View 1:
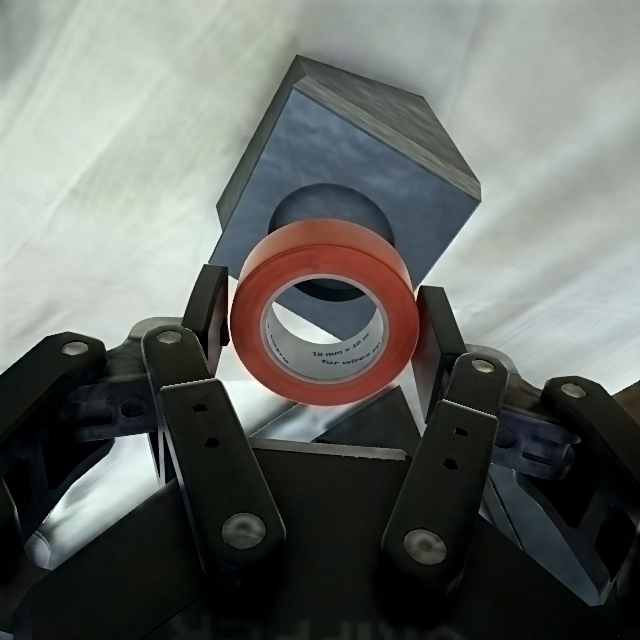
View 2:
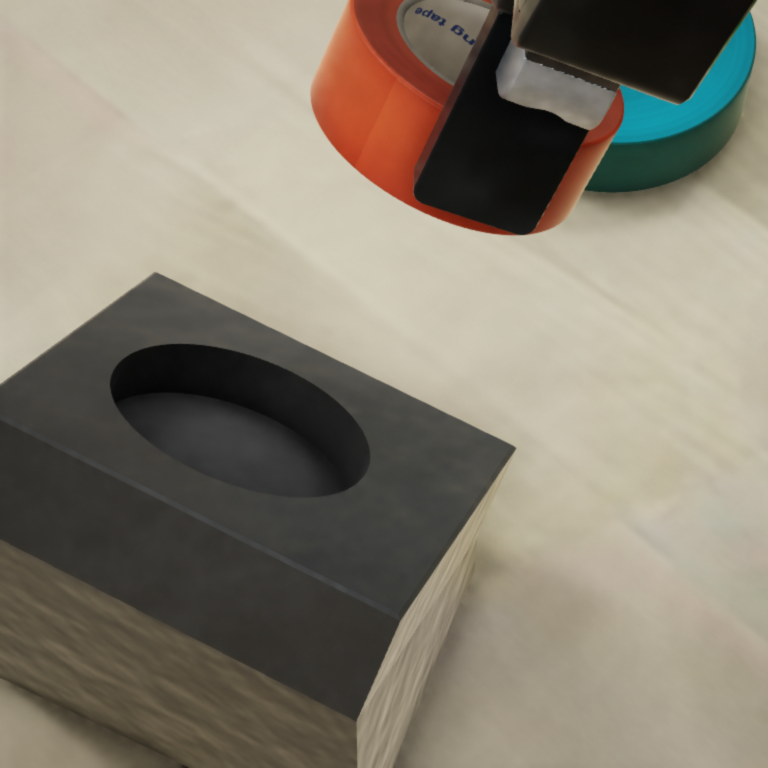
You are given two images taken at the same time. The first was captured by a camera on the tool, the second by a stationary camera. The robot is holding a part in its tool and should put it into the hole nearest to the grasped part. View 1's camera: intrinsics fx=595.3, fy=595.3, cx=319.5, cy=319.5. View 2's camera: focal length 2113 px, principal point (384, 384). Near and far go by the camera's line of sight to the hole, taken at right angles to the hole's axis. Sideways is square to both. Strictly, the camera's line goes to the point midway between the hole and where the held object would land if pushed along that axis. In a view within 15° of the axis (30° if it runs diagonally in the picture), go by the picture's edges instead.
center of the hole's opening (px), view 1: (329, 245)
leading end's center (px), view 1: (324, 297)
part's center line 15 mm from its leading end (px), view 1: (324, 322)
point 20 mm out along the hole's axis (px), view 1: (319, 265)
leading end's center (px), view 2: (446, 140)
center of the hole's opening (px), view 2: (243, 416)
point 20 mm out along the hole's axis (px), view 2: (275, 330)
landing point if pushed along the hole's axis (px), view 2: (316, 464)
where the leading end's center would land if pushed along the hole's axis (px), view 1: (359, 216)

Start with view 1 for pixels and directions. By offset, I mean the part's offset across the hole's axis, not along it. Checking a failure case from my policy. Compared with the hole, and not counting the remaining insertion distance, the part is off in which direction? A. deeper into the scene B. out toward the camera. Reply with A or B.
B

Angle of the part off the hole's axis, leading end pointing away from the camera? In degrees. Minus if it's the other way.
5

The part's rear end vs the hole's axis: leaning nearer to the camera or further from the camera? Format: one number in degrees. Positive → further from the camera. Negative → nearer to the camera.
-5

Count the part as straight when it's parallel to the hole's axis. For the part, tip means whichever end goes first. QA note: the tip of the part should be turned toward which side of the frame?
Right

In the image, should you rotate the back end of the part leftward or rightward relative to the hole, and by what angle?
Leftward, 10°
